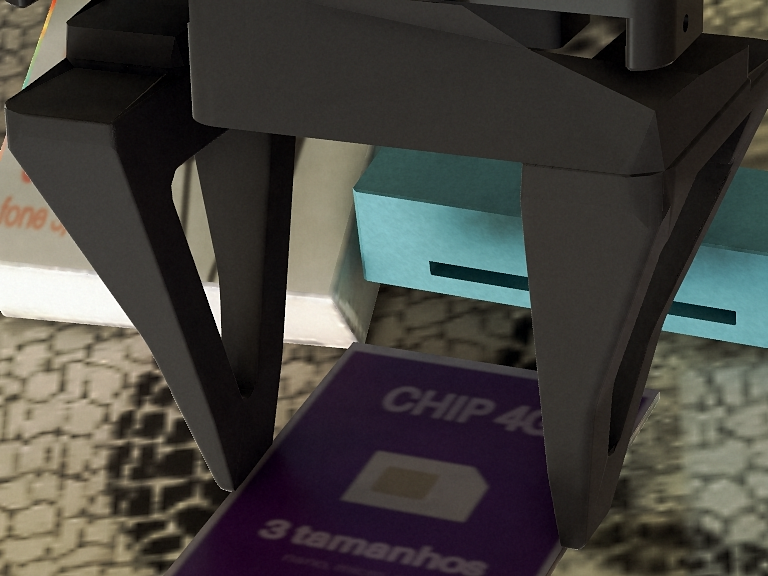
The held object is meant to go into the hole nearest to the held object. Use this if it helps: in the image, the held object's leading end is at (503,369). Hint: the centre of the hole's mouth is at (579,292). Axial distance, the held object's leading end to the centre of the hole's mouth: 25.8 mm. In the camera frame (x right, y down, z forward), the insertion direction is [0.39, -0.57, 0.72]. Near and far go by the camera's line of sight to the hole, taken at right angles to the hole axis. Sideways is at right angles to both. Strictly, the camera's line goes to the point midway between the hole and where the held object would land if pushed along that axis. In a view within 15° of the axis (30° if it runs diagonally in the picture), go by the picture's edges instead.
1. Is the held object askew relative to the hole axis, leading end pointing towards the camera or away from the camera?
Away
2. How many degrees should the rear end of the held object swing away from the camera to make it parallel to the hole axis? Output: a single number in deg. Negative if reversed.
5.6
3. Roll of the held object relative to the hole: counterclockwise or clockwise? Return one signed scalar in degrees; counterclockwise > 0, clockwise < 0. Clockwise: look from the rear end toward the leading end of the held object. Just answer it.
1.2
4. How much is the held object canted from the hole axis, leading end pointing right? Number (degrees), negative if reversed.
2.9
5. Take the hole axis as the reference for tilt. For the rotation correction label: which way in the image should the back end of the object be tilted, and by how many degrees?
Right, 2.9°
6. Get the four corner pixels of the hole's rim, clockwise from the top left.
(429,260), (735,311), (736,325), (430,274)
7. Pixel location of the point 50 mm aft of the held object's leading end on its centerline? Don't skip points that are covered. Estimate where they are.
(390,528)
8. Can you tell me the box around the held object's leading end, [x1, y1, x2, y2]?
[353, 341, 660, 399]
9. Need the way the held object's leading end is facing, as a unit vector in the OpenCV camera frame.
[0.39, -0.48, 0.78]
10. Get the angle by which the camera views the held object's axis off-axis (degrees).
38.2 deg
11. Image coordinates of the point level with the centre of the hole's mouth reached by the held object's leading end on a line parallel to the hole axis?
(554,284)
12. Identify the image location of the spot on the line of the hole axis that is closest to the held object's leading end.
(529,378)
